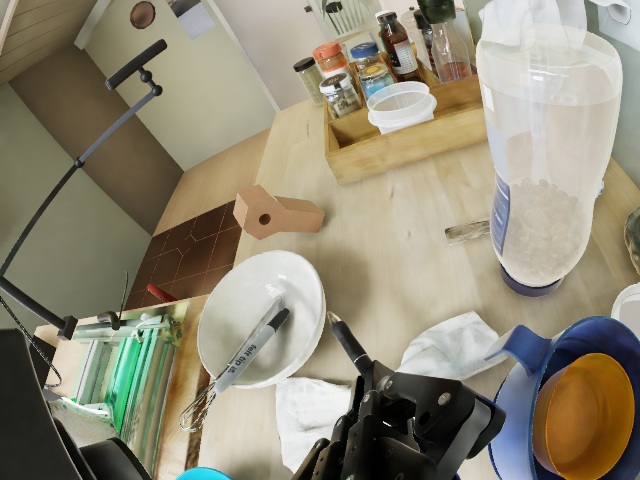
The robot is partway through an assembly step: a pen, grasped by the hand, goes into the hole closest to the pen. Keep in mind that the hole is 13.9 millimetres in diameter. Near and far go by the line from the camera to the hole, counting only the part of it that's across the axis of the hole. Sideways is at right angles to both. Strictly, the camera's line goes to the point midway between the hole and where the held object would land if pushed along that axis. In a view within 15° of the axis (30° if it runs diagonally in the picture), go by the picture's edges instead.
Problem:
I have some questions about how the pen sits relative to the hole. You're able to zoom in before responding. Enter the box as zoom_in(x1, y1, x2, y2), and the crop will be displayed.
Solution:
zoom_in(180, 170, 420, 410)
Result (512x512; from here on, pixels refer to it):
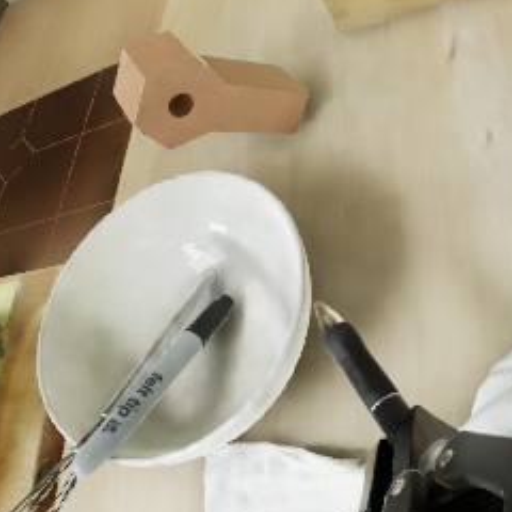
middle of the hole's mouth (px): (181, 105)
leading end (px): (317, 302)
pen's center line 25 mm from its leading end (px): (352, 355)
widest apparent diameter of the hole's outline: 27 px
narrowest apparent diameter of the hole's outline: 22 px
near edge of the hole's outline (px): (174, 96)
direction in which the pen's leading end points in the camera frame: [-0.45, -0.56, 0.70]
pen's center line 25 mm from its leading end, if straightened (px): (355, 350)
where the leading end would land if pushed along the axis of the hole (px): (172, 116)

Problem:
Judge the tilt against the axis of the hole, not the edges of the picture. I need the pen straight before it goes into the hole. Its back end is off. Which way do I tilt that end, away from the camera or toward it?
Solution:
Toward the camera.

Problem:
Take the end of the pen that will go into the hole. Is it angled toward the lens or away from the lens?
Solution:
Toward the lens

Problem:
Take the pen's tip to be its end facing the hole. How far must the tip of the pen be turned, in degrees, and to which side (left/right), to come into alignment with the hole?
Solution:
4 degrees, left

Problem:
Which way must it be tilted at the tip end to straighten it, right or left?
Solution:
left

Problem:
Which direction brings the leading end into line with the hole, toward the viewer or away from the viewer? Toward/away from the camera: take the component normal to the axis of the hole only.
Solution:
toward
